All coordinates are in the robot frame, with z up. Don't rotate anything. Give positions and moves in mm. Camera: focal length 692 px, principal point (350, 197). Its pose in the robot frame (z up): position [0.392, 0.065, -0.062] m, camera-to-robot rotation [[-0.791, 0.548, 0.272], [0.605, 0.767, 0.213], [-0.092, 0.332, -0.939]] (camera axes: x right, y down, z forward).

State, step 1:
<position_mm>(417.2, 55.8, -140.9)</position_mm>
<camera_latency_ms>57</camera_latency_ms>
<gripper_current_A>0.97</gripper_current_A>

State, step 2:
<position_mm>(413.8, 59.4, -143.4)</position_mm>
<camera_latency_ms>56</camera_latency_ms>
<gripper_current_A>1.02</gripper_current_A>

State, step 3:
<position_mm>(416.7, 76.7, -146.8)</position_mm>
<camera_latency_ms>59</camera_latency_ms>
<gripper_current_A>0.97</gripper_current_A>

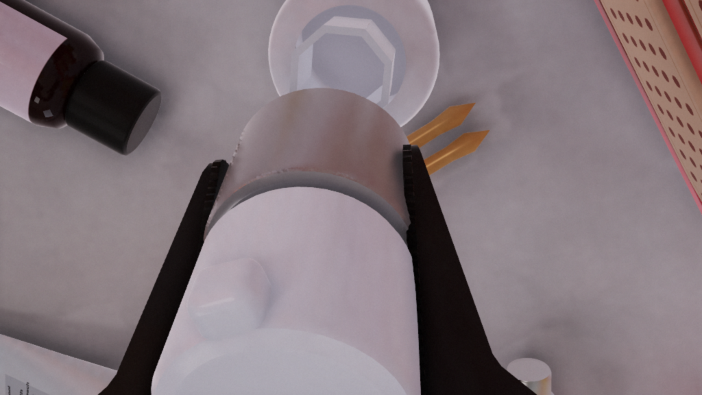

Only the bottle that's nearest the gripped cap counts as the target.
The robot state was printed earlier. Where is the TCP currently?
(416.7, 76.7, -146.8)
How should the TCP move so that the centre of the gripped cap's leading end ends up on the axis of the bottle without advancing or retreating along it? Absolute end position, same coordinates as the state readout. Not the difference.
(414.3, 70.7, -146.8)
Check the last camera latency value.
59 ms
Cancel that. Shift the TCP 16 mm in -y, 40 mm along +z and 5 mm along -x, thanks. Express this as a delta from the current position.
(-5.0, -16.0, 40.0)
